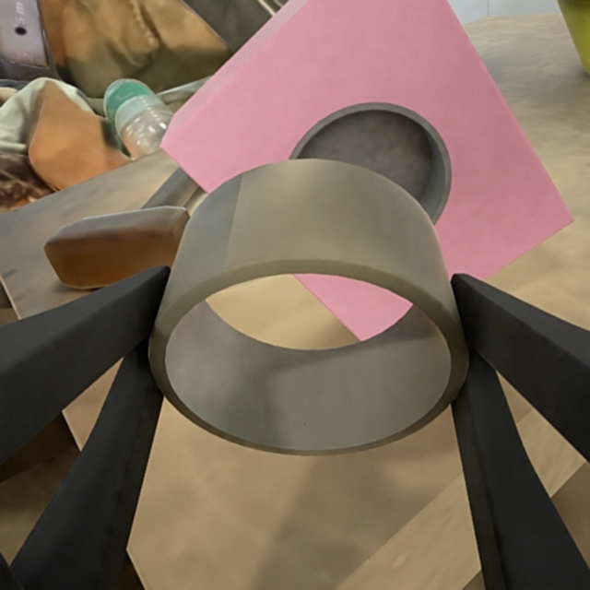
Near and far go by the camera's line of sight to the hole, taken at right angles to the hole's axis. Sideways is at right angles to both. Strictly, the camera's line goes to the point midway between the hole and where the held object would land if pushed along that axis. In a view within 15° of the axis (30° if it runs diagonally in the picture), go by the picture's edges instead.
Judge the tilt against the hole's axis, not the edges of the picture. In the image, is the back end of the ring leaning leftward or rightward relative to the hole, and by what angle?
Leftward, 9°
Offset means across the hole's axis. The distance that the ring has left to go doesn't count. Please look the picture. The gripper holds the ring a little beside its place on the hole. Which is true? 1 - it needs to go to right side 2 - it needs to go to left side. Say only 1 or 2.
1
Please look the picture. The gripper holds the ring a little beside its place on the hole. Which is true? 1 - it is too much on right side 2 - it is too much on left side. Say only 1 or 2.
2
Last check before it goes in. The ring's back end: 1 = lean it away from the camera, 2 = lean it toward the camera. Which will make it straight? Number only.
2
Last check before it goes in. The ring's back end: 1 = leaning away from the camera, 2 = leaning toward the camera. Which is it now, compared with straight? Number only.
1
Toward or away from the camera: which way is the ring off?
Toward the camera
